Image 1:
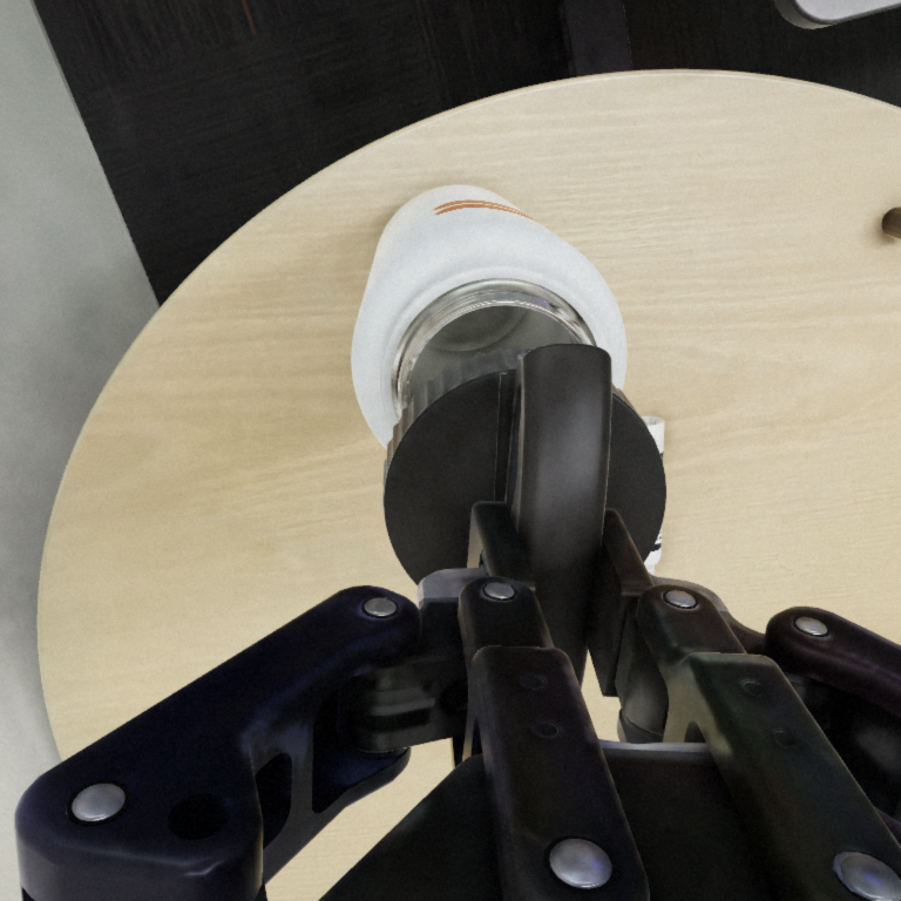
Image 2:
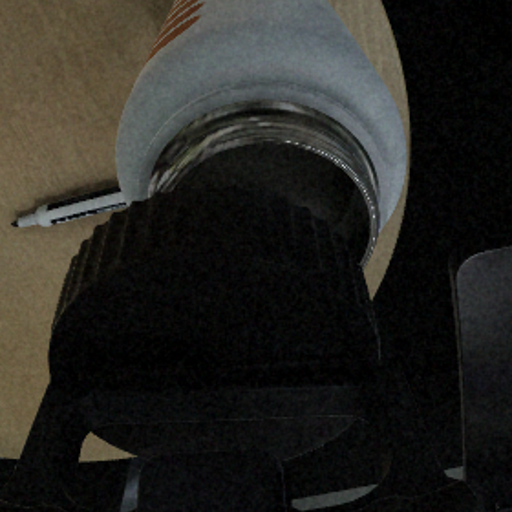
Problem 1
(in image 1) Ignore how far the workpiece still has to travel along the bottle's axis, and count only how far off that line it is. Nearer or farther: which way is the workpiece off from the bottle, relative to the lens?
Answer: Farther
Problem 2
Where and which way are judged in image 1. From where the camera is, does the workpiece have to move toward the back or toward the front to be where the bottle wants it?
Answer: front
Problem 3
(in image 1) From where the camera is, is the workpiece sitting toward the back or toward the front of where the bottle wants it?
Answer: back
